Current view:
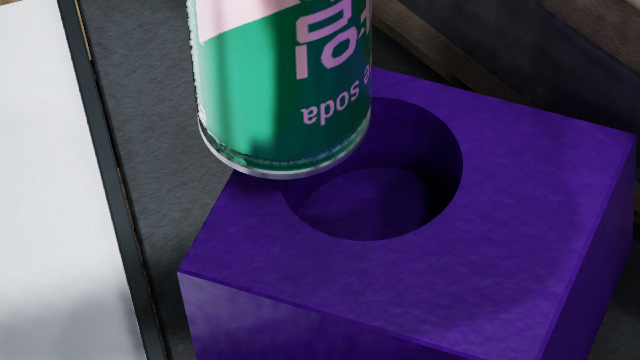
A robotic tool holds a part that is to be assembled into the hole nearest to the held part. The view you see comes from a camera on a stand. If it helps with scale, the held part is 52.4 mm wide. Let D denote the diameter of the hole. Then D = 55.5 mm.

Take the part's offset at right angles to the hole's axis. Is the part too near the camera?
No

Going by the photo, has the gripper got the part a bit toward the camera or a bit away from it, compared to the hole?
A bit away from the camera, 15.2 mm.

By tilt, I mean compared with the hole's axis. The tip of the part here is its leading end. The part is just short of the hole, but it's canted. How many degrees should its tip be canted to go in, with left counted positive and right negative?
-4°

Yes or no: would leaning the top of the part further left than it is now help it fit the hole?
yes

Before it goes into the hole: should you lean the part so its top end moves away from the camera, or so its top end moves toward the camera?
toward

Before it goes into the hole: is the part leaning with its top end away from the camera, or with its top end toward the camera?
away

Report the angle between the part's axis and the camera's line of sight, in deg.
43 degrees

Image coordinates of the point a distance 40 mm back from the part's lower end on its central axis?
(280, 20)

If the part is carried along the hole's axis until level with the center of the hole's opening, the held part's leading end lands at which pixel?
(287, 138)

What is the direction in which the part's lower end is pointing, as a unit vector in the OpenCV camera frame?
[0.02, 0.66, 0.75]

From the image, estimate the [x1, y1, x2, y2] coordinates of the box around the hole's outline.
[278, 97, 462, 241]

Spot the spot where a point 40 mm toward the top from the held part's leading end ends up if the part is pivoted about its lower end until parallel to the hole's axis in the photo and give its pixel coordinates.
(270, 24)

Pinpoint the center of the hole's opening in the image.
(370, 167)

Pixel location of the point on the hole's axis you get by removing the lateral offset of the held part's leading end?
(367, 143)

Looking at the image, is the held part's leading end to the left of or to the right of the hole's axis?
Left

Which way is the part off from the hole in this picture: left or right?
left

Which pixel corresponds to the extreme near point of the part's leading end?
(292, 180)
